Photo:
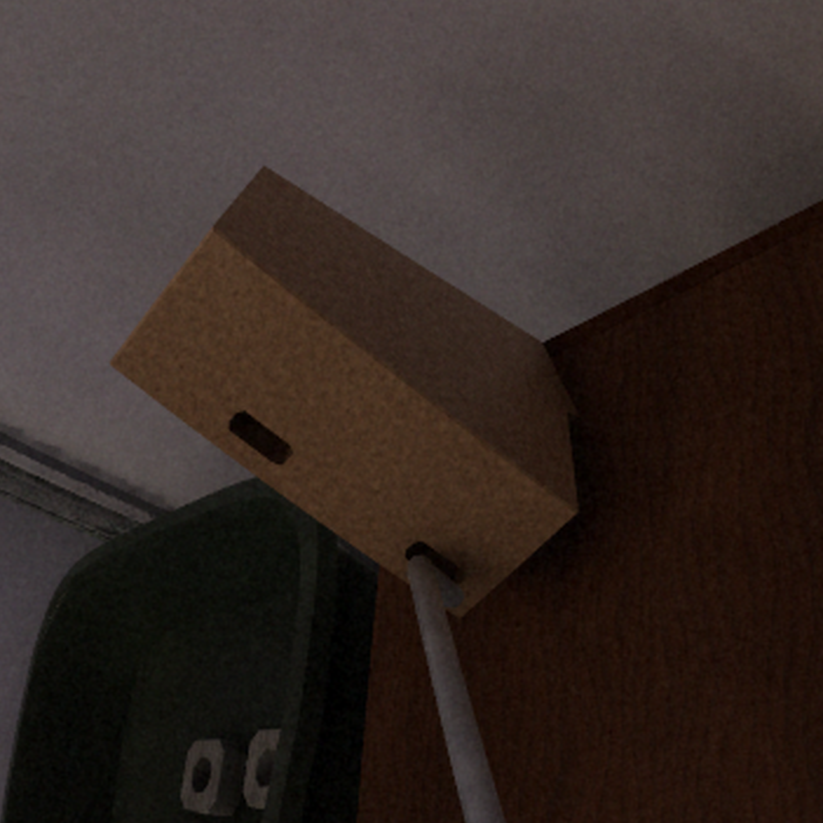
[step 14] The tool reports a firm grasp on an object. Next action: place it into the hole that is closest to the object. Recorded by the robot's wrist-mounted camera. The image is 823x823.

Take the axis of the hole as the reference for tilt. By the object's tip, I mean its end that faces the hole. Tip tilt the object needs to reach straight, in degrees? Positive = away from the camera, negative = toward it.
-10°
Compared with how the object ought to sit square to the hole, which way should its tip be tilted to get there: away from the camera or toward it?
Toward it
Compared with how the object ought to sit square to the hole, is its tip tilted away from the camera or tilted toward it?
Away from the camera
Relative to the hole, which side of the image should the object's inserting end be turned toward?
Right
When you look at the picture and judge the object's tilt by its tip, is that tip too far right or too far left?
The tip is too far left.
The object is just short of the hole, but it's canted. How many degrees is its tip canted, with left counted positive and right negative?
+9°
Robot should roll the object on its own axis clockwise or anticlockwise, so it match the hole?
anticlockwise
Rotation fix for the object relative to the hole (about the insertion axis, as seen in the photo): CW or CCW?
CCW
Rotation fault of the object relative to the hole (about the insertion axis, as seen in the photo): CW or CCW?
CW
